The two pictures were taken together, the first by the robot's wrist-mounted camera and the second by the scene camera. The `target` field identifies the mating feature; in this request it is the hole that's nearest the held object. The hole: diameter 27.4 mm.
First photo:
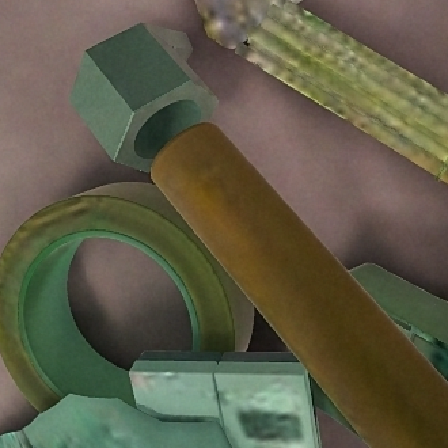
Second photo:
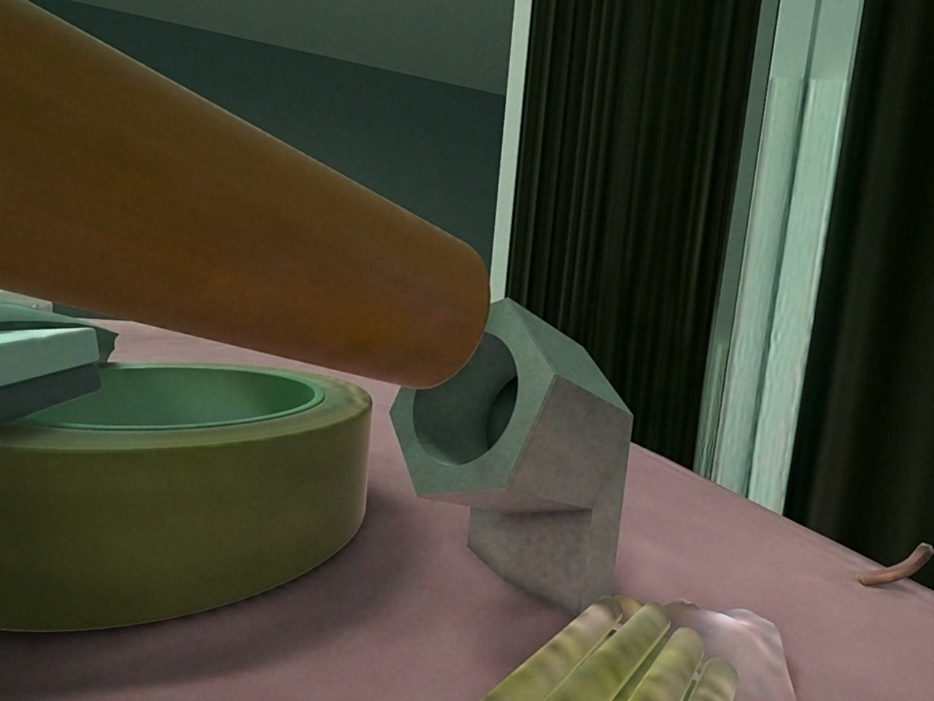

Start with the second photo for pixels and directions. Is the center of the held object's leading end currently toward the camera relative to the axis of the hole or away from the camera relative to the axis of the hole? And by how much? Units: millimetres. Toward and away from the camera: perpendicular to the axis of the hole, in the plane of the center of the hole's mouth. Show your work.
The second photo: leading end at [437, 315], hole at [461, 395]
The first photo: leading end at [182, 150], hole at [168, 130]
Let g be the gap along the axis, d the offset away from the second photo's camera, and s the offset downward in the second photo
s ≈ -11.6 mm
In the second photo it looks 9.1 mm out along the axis: 0.7 g + 0.71 d + 0.06 s = 9.1
In the first photo it looks -0.4 mm across the axis (right is positive): -0.98 d + 0.21 s = -0.4
Solving: g = 16.1 mm, d = -2.1 mm
Final answer: 2.1 mm toward
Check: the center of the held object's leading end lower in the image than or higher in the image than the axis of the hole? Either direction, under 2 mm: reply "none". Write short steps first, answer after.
Leading end at [437, 315], hole at [461, 395]
Gap along the axis ≈ 16.0 mm
Pushed straight in, it lands at [493, 345]
Its miss has a component of 58.9 px up in the image
Scale that way ≈ 5.07 px/mm
Offset = 58.9 / 5.07 = 11.6 mm
Final answer: higher
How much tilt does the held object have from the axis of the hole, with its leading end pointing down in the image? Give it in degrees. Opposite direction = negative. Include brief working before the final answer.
Leading end at [437, 315]
50 mm back along its center line: [104, 186]
If it were straight, that would be at [121, 146]
The difference has a component of 43.2 px down in the image
At about 9.24 px/mm, that's 43.2 / 9.24 = 4.7 mm
Its rear end leans asin(4.7 / 50) = 5° that way, so its leading end points up in the image
Final answer: -5
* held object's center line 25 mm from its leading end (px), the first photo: [232, 208]
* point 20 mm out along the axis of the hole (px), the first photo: [201, 170]
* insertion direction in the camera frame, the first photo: [-0.59, -0.70, 0.40]
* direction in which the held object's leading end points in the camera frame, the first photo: [-0.62, -0.71, 0.32]
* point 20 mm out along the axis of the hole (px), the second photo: [385, 365]
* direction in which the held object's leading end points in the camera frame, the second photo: [0.68, 0.23, 0.70]
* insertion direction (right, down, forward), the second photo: [0.64, 0.32, 0.69]
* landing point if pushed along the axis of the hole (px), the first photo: [155, 116]
